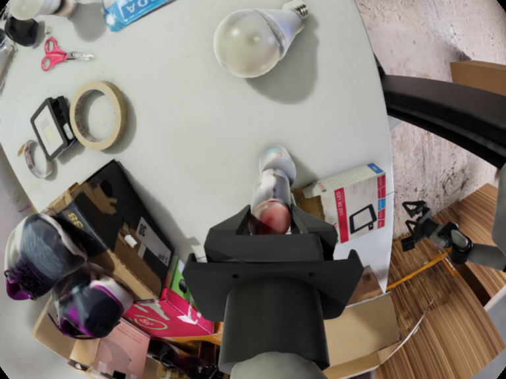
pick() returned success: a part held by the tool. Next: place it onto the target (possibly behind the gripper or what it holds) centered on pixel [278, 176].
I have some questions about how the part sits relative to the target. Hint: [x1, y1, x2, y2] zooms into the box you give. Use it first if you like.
[210, 160, 320, 270]
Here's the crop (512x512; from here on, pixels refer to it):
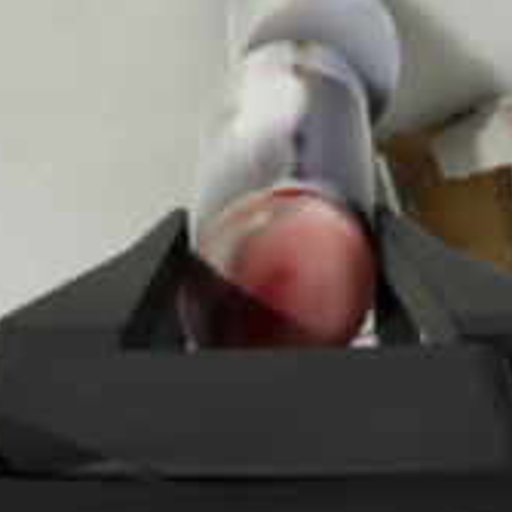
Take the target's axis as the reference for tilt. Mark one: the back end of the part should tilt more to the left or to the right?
right
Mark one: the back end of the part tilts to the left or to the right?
left
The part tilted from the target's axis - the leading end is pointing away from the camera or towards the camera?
away
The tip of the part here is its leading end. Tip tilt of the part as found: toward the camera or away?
As found, the tip is tilted 3° away from the camera.
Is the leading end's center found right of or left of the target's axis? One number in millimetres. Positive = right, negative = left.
-11.6
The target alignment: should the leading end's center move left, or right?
right
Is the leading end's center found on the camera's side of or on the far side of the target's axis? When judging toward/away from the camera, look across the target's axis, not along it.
far side
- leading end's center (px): (283,132)
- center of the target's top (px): (318,79)
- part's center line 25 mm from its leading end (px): (283,184)
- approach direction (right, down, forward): [-0.03, -0.48, 0.87]
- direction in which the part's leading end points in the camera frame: [0.07, -0.46, 0.88]
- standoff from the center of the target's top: 3.0 mm
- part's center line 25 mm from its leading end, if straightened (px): (295,186)
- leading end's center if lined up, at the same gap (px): (320,85)
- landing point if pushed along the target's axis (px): (282,126)
